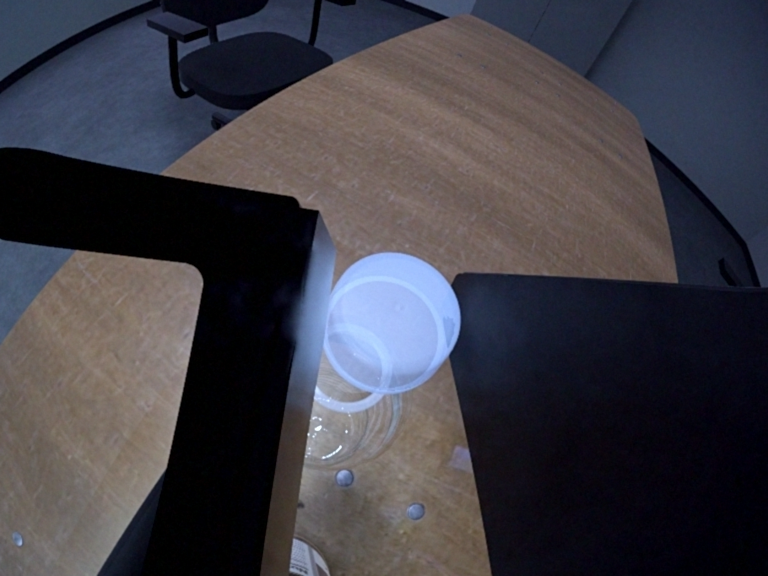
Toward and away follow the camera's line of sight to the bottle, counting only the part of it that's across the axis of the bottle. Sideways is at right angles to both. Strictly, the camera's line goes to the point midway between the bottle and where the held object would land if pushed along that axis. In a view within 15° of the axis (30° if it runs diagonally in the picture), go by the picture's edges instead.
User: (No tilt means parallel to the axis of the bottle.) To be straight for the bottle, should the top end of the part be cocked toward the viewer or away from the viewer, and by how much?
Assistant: Away from the viewer, 4°
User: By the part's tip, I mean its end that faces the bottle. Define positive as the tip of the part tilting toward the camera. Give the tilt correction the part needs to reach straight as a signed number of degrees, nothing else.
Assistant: 4
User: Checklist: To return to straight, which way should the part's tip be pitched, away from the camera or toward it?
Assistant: The tip should be pitched 4° toward the camera.
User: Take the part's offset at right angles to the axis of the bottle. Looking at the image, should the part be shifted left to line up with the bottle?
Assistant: Yes
